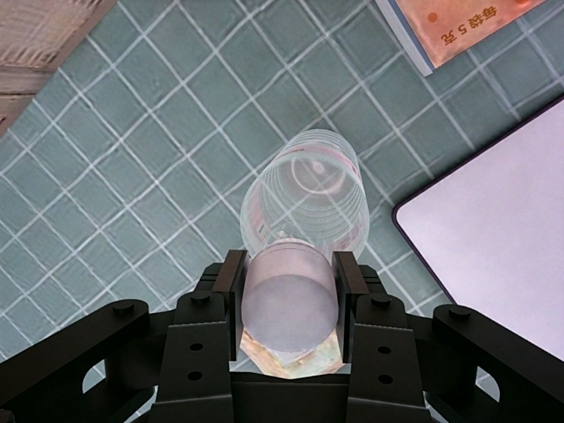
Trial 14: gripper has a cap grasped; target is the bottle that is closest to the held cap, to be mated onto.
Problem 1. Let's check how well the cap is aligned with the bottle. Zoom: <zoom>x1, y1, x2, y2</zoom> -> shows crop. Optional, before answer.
<zoom>200, 230, 350, 380</zoom>
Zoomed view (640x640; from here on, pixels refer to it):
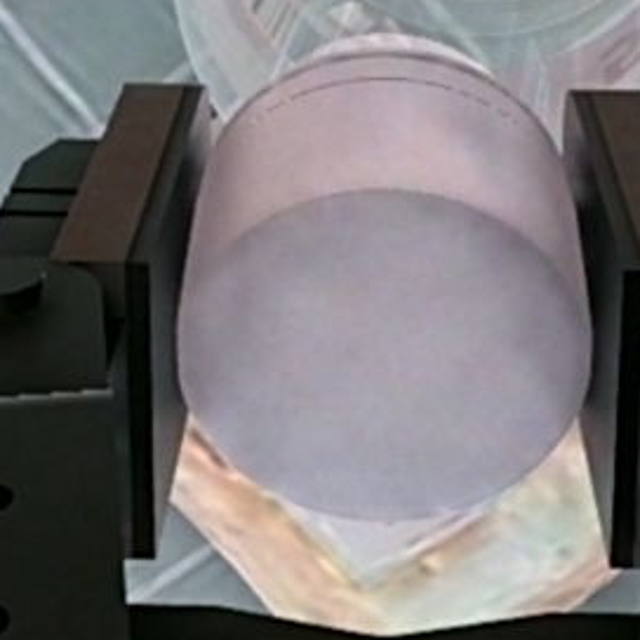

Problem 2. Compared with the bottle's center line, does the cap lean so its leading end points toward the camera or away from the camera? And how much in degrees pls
toward, 6°

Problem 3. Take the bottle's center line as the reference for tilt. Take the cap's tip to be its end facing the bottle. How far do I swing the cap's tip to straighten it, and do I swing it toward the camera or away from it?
6°, away from the camera

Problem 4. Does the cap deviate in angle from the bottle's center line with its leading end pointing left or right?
left

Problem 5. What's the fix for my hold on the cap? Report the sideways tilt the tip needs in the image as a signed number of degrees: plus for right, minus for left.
8°

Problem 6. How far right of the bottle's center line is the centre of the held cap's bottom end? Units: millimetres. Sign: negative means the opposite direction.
0
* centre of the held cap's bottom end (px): (384, 209)
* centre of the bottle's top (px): (389, 175)
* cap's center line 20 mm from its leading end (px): (383, 357)
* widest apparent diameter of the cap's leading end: 369 px
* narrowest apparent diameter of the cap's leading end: 313 px
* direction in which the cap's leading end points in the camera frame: [0.02, -0.41, 0.91]
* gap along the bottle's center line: 7 mm
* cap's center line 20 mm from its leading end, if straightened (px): (355, 324)
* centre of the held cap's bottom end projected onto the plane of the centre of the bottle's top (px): (393, 175)
